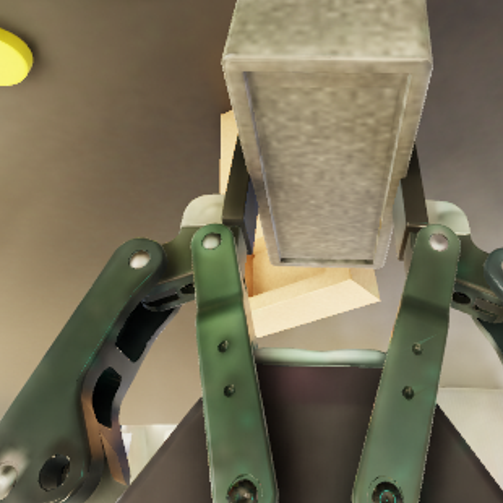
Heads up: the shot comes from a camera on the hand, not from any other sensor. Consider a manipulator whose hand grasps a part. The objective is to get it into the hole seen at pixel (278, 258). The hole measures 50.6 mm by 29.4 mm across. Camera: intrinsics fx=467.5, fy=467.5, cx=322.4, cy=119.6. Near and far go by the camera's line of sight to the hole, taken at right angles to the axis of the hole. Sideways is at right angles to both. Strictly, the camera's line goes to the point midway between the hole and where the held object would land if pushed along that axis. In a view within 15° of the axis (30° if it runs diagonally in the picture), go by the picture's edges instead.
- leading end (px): (328, 237)
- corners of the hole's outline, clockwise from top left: (235, 246), (319, 215), (327, 272), (235, 302)
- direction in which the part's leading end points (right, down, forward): [0.01, 0.60, 0.80]
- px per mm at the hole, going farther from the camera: 1.6
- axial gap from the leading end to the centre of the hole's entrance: 13 mm
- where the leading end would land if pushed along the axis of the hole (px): (339, 247)
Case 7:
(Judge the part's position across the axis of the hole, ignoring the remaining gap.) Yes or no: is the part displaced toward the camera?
Yes
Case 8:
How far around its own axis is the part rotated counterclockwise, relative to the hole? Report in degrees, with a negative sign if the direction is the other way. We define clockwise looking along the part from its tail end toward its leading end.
-10
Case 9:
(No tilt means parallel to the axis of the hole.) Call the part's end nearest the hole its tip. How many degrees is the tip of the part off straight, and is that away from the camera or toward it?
20°, away from the camera
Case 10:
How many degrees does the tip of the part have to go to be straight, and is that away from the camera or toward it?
20°, toward the camera
